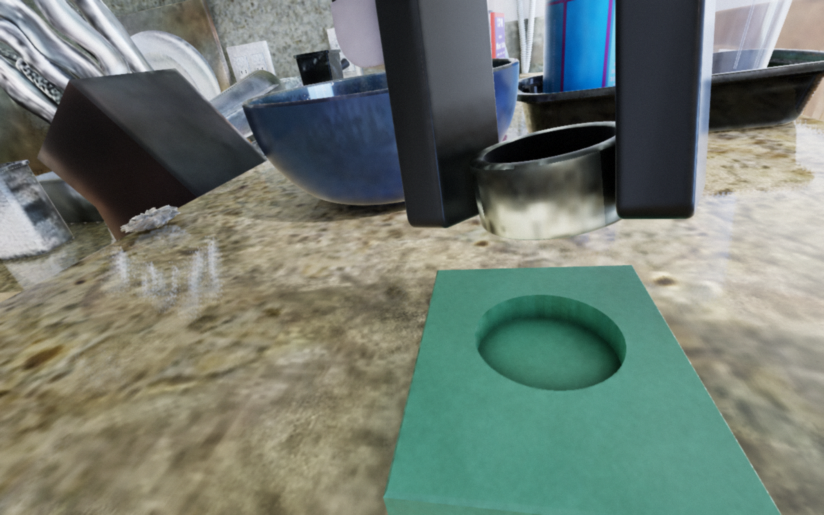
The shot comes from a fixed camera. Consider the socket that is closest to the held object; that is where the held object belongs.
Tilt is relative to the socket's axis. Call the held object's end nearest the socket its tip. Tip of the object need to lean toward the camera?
No

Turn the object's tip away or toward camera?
away

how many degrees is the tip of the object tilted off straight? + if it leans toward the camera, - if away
+2°

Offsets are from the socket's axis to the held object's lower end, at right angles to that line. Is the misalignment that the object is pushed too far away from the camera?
No

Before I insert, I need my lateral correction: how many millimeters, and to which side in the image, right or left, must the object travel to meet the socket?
1 mm, left

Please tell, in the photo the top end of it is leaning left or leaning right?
left

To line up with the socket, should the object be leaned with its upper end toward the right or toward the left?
Its upper end should be leaned toward the right.

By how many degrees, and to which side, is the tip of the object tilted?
8° to the right
